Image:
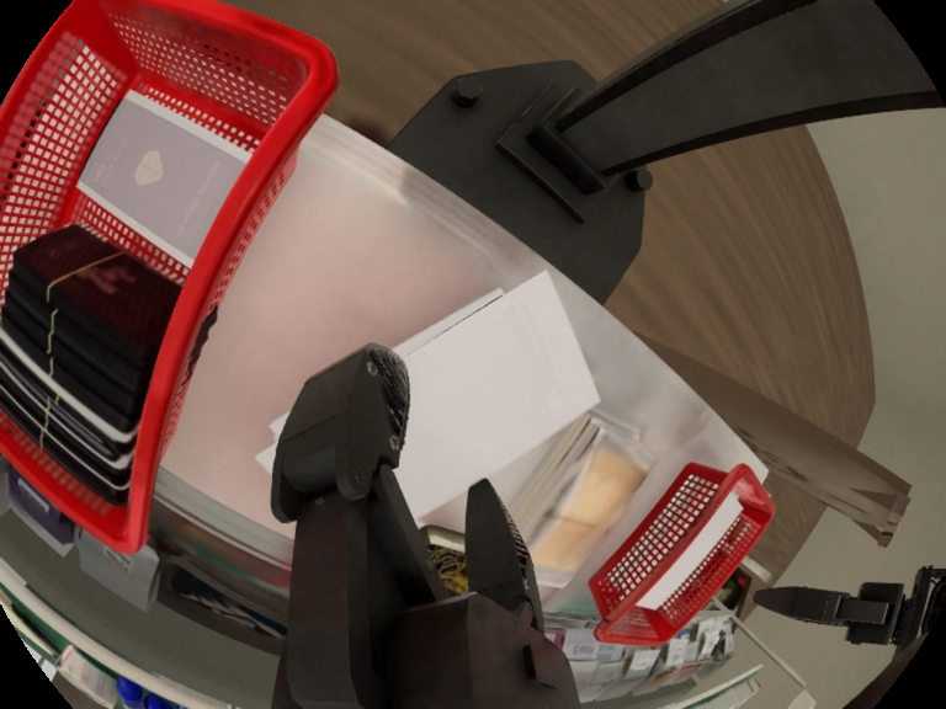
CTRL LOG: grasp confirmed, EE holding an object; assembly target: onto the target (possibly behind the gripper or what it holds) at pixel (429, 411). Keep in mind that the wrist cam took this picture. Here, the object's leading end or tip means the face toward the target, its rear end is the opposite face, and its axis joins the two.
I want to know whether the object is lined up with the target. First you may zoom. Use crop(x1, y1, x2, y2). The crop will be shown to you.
crop(190, 120, 740, 670)
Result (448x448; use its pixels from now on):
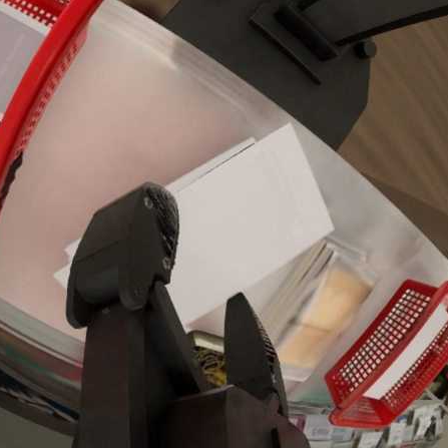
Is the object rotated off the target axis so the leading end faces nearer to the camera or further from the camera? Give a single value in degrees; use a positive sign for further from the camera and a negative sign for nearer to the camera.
-7
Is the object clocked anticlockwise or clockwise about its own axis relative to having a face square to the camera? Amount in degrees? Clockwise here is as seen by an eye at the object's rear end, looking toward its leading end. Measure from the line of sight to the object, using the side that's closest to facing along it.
13° anticlockwise
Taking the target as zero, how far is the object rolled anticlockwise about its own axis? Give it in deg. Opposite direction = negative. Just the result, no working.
0
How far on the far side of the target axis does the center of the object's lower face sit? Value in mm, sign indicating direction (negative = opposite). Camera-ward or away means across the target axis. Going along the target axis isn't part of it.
-4.9
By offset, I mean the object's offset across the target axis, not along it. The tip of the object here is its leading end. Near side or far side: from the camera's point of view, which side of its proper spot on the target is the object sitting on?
Near side
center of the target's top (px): (194, 237)
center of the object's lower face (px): (202, 254)
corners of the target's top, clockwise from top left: (83, 255), (258, 139), (299, 217), (141, 320)
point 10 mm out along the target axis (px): (196, 242)
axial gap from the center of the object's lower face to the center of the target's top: 41.0 mm
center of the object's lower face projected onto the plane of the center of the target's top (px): (193, 232)
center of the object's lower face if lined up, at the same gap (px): (203, 260)
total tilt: 7°
